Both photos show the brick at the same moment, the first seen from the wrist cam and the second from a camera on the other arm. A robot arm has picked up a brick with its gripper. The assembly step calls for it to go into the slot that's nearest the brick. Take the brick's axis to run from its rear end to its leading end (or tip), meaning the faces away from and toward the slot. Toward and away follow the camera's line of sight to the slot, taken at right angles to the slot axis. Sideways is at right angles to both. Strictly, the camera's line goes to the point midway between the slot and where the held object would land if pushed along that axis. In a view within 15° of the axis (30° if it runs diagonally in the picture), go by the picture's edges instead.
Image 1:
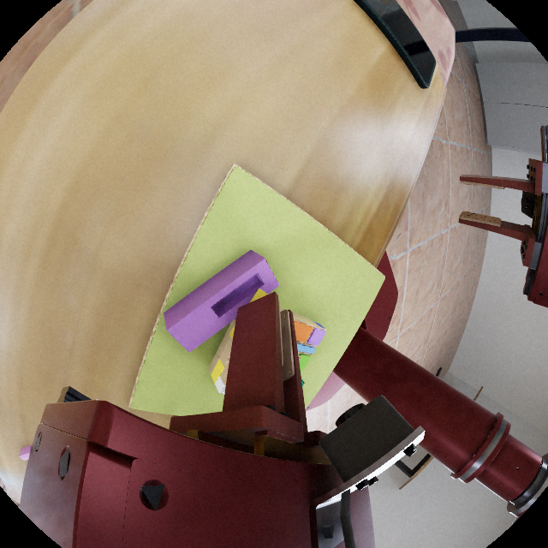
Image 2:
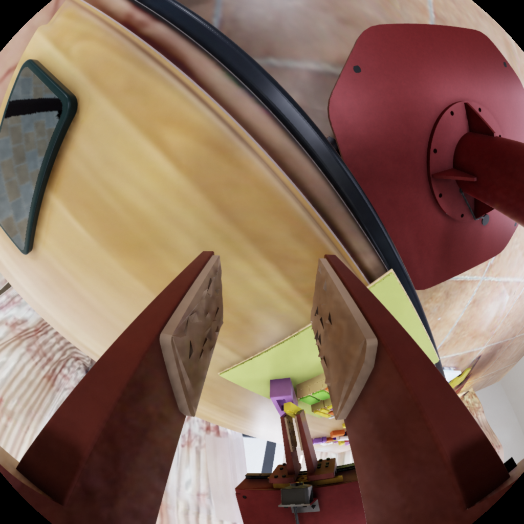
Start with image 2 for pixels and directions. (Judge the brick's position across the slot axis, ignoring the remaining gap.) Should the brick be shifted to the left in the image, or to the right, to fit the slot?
It should be shifted to the left.
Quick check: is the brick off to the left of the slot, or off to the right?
It's off to the right.
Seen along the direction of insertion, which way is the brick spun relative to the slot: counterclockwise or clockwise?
It's spun counterclockwise.
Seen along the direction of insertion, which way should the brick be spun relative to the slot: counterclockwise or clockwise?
It should be spun clockwise.
